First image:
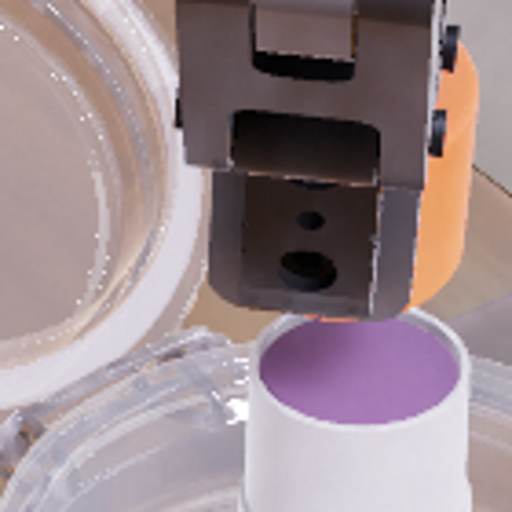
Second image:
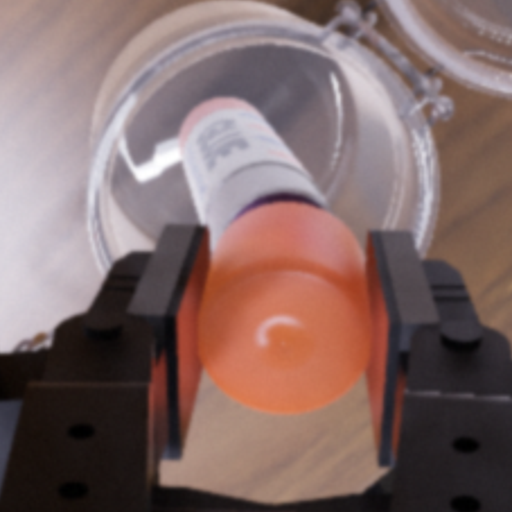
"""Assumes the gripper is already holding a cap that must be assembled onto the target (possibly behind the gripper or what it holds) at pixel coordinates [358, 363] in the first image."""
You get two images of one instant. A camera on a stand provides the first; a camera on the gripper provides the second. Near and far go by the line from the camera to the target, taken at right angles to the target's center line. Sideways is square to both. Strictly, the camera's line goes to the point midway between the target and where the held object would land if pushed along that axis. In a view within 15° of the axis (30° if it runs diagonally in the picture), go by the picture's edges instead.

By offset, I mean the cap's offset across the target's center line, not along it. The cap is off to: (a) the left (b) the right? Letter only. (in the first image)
a
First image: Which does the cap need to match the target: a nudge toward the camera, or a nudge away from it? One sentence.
It needs a nudge away from the camera.
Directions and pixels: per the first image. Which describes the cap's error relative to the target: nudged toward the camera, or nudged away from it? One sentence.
It's nudged toward the camera.
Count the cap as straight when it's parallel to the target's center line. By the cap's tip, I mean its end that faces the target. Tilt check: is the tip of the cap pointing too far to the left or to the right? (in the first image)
left
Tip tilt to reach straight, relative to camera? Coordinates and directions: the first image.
12° toward the camera.
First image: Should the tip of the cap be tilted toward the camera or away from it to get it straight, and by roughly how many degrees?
Toward the camera, 12°
